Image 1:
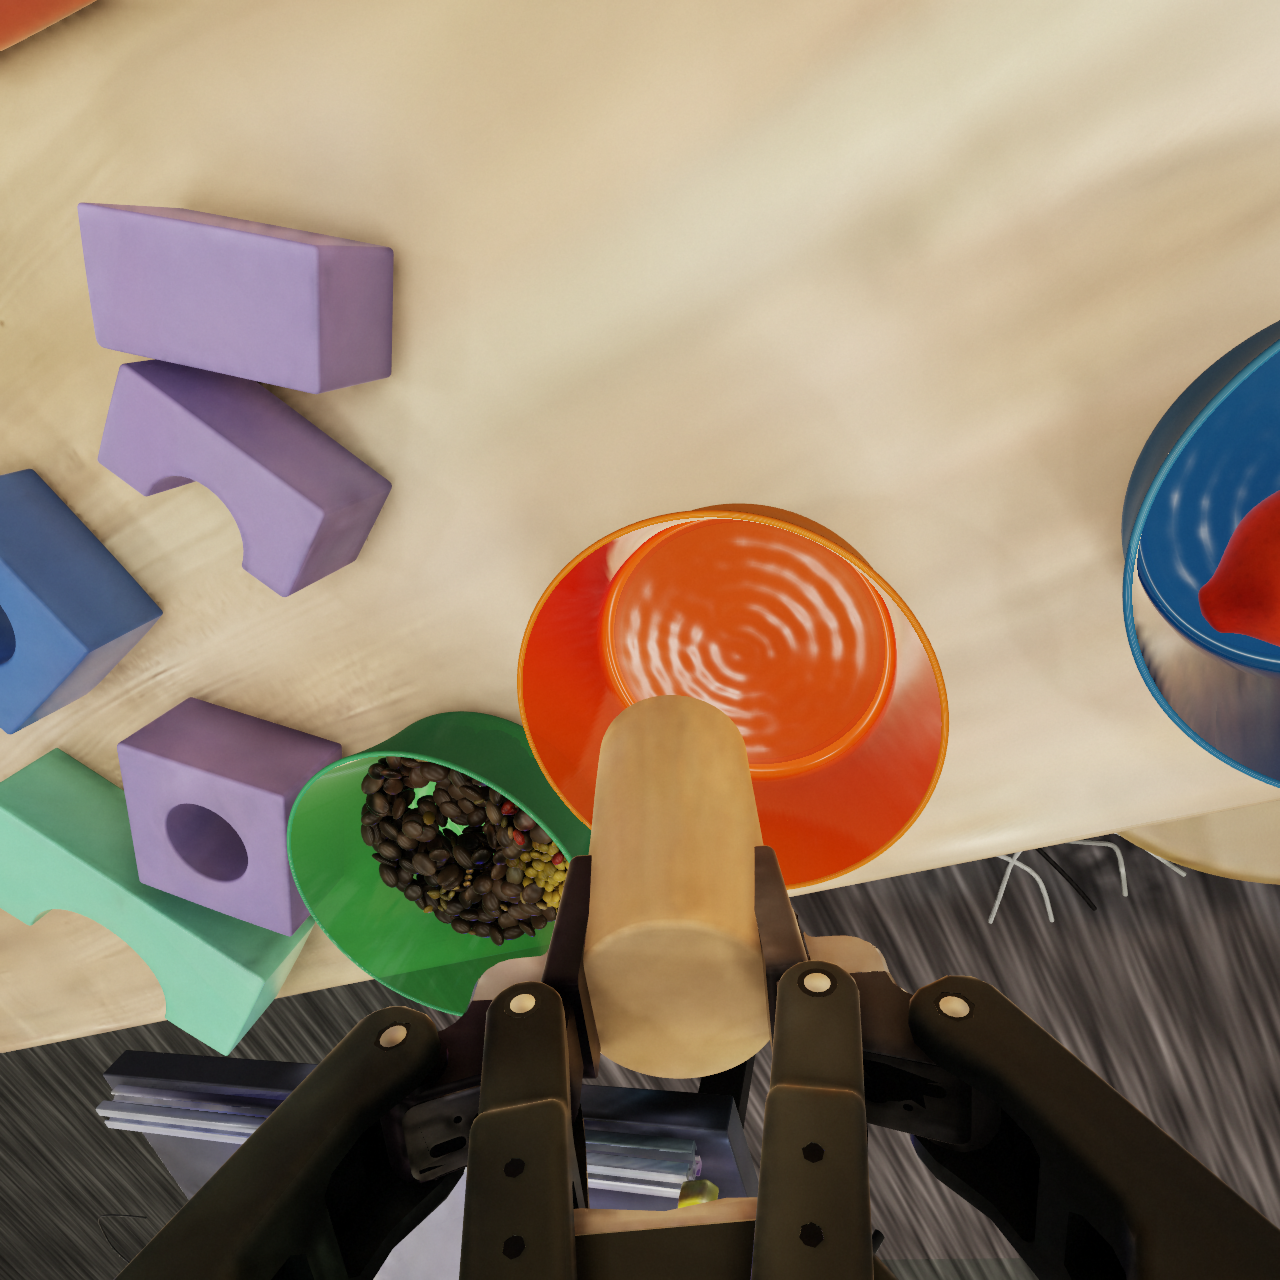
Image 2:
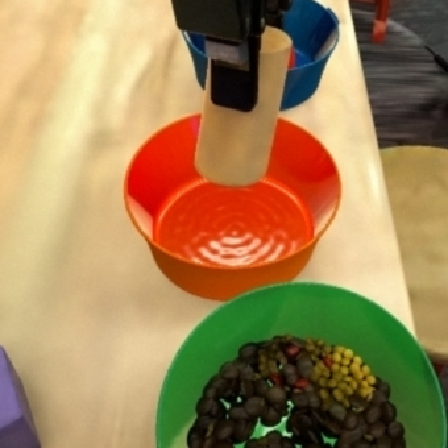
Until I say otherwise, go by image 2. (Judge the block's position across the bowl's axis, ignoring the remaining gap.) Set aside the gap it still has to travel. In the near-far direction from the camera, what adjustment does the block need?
Move it farther from the camera.

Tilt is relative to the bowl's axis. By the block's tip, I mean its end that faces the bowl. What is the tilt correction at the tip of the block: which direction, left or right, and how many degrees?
Right, 6°

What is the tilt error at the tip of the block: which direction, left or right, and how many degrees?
Left, 6°

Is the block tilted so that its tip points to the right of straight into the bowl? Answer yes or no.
no

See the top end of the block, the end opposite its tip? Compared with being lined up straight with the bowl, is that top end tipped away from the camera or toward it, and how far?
Away from the camera, 11 degrees.

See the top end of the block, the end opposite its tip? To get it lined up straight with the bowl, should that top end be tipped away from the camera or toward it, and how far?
Toward the camera, 11 degrees.

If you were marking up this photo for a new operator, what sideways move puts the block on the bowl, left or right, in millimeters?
Right, 3.2 mm
